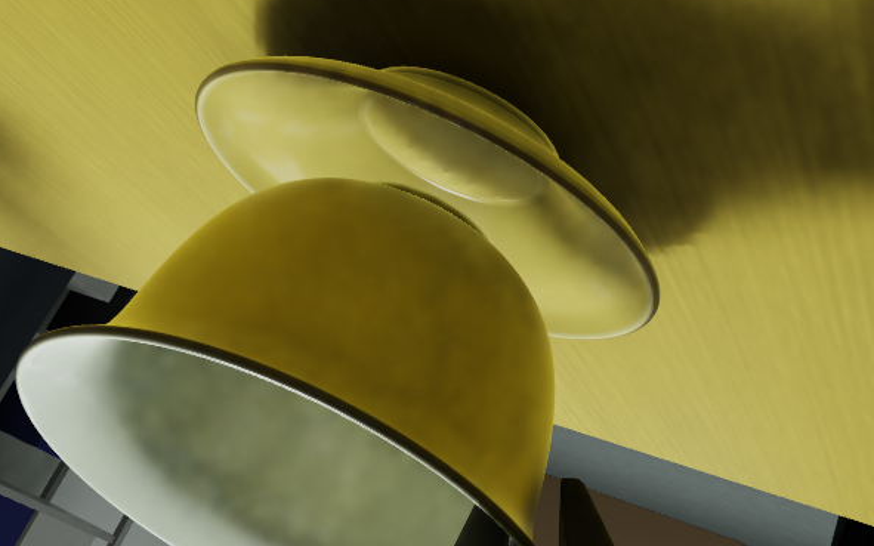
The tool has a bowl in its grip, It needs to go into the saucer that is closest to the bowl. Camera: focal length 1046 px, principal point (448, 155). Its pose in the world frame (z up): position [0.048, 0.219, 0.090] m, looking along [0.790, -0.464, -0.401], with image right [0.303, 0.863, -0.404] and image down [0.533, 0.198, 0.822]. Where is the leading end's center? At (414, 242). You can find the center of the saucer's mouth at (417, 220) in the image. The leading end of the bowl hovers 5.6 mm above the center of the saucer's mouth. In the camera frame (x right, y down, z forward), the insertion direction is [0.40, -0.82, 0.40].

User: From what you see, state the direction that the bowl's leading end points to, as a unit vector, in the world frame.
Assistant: [0.22, -0.13, -0.97]

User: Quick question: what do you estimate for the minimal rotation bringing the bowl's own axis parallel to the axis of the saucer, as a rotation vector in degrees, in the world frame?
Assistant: [7, 13, 0]

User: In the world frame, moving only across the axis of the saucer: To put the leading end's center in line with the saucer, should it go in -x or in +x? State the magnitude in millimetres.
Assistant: +x, 3.1 mm

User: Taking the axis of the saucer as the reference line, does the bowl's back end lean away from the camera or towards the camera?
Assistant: towards

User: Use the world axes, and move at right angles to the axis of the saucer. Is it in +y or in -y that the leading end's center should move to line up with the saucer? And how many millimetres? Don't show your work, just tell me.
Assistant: -y, 3.3 mm

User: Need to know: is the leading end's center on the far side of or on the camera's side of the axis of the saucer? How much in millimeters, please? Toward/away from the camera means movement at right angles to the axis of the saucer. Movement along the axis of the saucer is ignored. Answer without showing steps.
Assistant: camera's side, 4.3 mm

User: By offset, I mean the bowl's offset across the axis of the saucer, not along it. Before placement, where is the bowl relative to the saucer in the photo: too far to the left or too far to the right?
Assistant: It's too far to the right.

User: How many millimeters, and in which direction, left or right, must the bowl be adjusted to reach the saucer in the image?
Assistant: 1.3 mm, left

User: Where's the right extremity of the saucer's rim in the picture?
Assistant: (632, 326)

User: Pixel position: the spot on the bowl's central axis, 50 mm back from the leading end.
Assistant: (297, 482)

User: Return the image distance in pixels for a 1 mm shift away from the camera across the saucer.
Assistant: 1.8

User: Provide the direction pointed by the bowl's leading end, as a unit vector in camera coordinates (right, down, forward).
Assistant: [0.35, -0.70, 0.62]

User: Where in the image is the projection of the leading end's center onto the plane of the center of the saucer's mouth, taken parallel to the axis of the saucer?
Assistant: (426, 216)

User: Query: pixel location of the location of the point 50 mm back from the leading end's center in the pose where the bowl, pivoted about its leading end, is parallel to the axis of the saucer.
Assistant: (289, 498)
